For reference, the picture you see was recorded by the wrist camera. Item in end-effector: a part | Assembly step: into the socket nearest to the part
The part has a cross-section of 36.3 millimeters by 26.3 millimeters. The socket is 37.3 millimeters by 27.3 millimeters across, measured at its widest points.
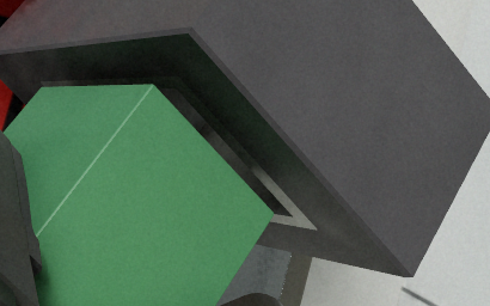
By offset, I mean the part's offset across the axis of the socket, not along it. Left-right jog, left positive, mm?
-2.5 mm
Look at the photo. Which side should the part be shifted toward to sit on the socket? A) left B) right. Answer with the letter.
B
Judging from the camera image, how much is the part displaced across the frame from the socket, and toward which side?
2.5 mm toward the left
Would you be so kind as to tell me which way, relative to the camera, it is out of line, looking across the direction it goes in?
Toward the camera
